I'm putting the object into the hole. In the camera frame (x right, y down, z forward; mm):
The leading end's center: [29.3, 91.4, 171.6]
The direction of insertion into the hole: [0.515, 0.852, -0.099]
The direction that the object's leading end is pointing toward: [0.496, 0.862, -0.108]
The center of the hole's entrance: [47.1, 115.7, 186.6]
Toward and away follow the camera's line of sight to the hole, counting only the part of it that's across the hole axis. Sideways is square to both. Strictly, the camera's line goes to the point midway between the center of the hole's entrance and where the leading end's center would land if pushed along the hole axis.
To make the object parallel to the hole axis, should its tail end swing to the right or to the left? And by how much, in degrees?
1° left
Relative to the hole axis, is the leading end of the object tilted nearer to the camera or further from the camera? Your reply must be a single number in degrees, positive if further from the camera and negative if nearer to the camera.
0
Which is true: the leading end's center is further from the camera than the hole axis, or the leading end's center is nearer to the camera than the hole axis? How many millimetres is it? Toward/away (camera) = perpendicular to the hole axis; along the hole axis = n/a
17 mm nearer
